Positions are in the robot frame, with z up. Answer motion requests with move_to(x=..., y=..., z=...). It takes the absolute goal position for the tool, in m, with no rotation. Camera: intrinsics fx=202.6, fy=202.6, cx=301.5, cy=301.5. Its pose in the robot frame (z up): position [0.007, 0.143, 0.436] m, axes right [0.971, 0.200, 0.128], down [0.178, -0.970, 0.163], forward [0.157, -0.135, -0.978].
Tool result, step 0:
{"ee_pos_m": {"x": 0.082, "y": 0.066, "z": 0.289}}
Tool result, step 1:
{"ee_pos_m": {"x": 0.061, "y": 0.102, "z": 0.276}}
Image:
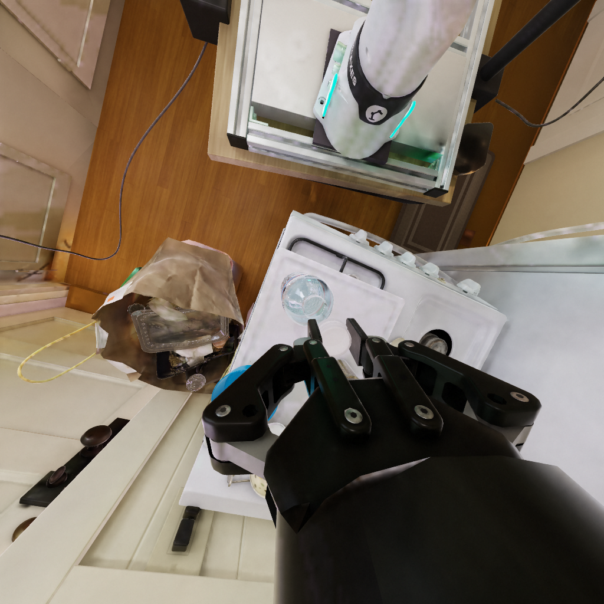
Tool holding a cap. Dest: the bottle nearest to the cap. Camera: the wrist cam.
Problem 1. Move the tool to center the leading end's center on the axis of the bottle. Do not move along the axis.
move_to(x=0.053, y=0.115, z=0.276)
